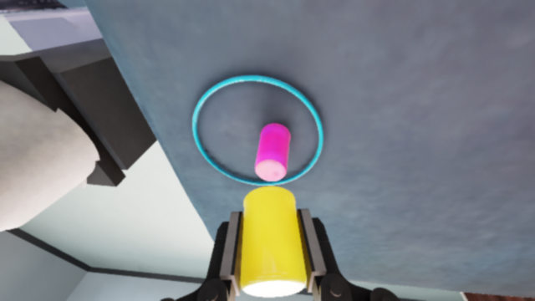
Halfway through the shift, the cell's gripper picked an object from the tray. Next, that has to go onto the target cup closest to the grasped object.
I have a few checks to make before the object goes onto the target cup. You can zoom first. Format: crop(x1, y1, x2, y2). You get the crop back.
crop(130, 81, 350, 301)
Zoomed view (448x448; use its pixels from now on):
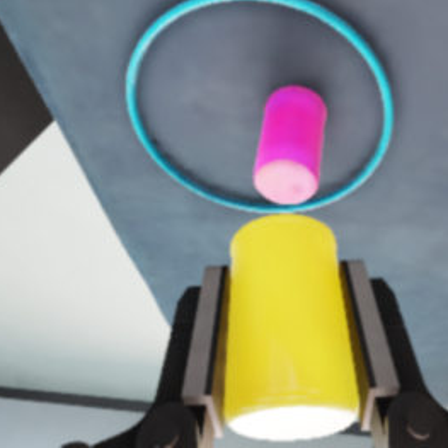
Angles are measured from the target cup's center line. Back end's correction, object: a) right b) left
b
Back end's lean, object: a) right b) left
a
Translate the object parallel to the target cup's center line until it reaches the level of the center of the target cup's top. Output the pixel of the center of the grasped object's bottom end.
[291, 181]
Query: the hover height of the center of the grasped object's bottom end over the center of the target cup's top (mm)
33.1 mm
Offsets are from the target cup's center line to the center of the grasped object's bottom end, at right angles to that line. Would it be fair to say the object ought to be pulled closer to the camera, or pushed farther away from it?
pushed
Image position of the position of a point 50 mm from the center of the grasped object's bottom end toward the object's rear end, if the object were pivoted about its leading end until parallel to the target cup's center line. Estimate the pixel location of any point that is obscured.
[262, 416]
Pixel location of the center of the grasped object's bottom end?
[283, 247]
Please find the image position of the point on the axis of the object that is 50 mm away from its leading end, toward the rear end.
[292, 417]
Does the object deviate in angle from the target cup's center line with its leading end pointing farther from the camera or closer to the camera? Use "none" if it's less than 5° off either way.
none
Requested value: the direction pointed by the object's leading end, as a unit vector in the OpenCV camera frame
[-0.04, -0.63, 0.77]
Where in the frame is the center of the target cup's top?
[285, 184]
